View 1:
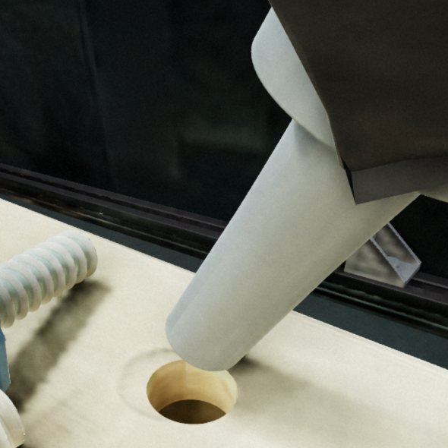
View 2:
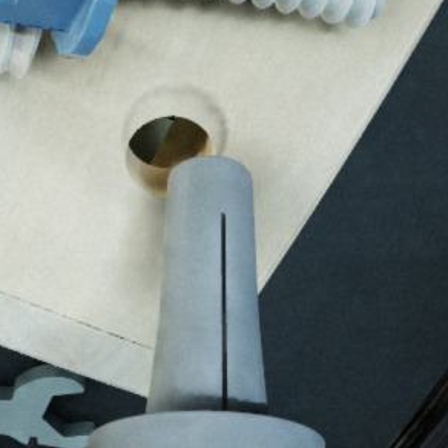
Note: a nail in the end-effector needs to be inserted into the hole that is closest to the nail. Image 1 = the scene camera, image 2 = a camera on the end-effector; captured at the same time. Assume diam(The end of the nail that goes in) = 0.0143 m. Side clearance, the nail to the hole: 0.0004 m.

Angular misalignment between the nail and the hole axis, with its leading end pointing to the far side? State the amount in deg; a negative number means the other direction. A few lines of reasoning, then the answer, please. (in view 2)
Leading end at (210,180)
30 mm back along its center line: (208,348)
If it were straight, that would be at (231,283)
The difference has a component of 74.3 px to the far side
At about 5.68 px/mm, that's 74.3 / 5.68 = 13.1 mm
Its back end leans asin(13.1 / 30) = 26° that way, so its leading end points to the near side
Answer: -26
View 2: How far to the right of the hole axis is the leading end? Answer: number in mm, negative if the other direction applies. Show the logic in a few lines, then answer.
Leading end at (210,180), hole at (170,157)
Gap along the axis ≈ 7.0 mm
Pushed straight in, it lands at (206,161)
Its miss has a component of 34.6 px right
Scale that way ≈ 5.79 px/mm
Offset = 34.6 / 5.79 = 6.0 mm
Answer: 6.0
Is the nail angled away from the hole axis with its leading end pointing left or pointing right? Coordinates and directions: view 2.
right
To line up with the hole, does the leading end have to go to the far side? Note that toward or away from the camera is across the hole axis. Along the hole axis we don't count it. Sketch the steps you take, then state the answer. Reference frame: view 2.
View 2: leading end at (210,180), hole at (170,157)
View 1: leading end at (202,337), hole at (190,389)
Let g be the gap along the axis, d the offset away from view 2's camera, and s the offset to the right in view 2
s ≈ 6.0 mm
In view 2 it looks 4.5 mm out along the axis: 0.44 g + 0.9 d - 0.04 s = 4.5
In view 1 it looks 9.0 mm out along the axis: 0.67 g - 0.03 d + 0.74 s = 9.0
Solving: g = 6.9 mm, d = 1.9 mm
Answer: no
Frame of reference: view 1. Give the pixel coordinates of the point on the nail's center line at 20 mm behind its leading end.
(265,262)
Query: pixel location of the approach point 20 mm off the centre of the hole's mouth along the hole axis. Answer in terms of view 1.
(188,301)
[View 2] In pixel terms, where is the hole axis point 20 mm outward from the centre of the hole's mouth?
(177,215)
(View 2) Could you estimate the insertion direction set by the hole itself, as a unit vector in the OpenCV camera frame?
[-0.01, -0.47, 0.88]
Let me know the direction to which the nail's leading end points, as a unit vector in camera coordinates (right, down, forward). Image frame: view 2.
[0.06, -0.82, 0.57]
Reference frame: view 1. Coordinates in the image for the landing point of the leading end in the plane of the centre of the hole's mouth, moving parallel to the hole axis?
(202,365)
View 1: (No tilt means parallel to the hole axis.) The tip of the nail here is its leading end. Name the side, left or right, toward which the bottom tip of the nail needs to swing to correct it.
right
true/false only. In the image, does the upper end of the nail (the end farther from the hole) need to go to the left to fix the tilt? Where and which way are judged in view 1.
true
